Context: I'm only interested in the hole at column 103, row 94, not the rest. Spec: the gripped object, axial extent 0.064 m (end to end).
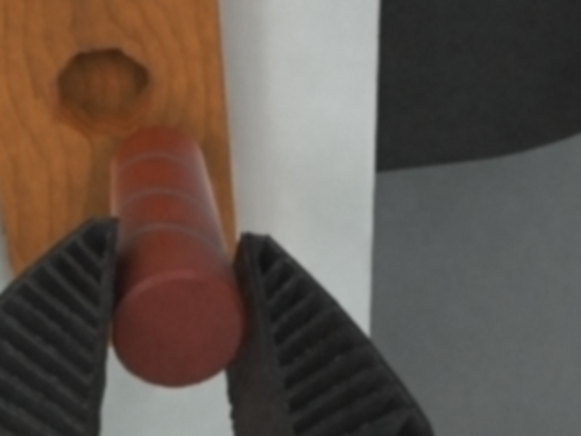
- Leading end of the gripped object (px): [157, 166]
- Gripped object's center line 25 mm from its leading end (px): [164, 217]
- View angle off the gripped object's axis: 27°
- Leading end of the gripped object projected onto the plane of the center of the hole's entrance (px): [153, 141]
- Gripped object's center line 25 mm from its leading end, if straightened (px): [166, 227]
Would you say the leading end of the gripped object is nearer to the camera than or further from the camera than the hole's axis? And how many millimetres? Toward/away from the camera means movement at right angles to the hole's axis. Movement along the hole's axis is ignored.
15.8 mm further
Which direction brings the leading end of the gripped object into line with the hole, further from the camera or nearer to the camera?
Nearer
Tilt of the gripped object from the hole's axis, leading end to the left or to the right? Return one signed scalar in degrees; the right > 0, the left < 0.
1
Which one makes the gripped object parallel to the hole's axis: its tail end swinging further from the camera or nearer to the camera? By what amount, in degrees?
6° further
